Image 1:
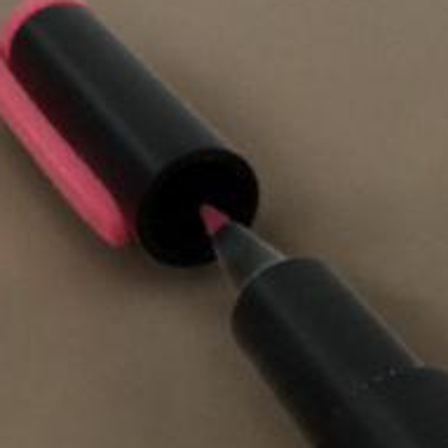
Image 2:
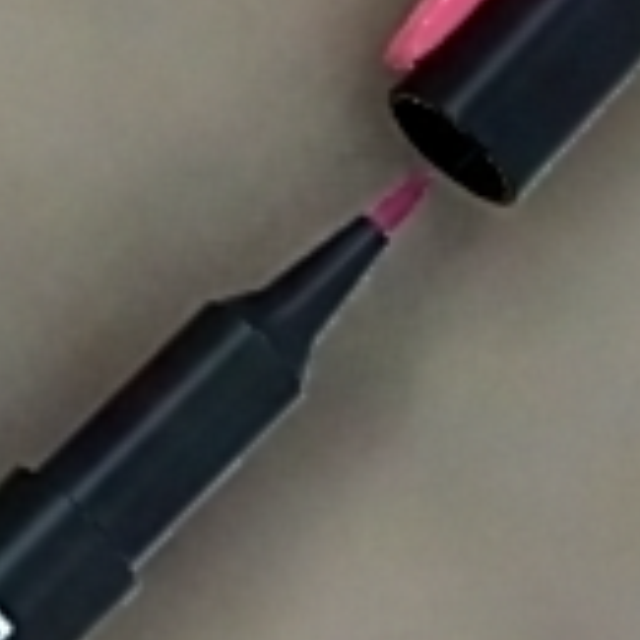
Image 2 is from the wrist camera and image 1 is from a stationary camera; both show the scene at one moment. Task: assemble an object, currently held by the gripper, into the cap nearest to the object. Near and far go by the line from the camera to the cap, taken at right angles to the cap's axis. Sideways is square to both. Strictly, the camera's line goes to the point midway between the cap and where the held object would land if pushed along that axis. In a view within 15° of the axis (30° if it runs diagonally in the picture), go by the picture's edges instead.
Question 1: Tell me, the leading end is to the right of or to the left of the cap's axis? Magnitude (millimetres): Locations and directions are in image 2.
Right, 0.1 mm
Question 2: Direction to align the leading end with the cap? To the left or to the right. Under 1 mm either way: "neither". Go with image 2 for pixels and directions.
neither
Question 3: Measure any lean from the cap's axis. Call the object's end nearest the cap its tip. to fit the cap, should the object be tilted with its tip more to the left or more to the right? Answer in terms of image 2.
left
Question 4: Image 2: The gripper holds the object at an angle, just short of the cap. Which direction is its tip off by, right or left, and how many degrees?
Right, 1.9 degrees
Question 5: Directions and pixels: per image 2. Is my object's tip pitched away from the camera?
Yes.
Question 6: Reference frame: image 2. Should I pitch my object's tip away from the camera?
No.
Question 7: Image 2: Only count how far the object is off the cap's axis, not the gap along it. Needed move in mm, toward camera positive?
-1.9 mm
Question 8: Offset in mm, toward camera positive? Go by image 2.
1.9 mm
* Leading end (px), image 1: (203, 207)
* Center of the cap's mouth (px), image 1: (199, 210)
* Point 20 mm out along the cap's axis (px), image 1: (320, 346)
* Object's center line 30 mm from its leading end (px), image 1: (387, 432)
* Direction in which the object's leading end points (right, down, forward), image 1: [-0.38, -0.43, 0.82]
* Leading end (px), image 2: (429, 173)
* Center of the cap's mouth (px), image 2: (449, 149)
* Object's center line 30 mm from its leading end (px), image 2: (89, 513)
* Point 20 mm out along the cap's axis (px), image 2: (232, 381)
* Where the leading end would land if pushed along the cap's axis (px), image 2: (457, 143)
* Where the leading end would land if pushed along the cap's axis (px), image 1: (190, 192)
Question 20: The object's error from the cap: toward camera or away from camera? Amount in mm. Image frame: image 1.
Toward camera, 1.9 mm.
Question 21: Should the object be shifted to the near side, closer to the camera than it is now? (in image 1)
No
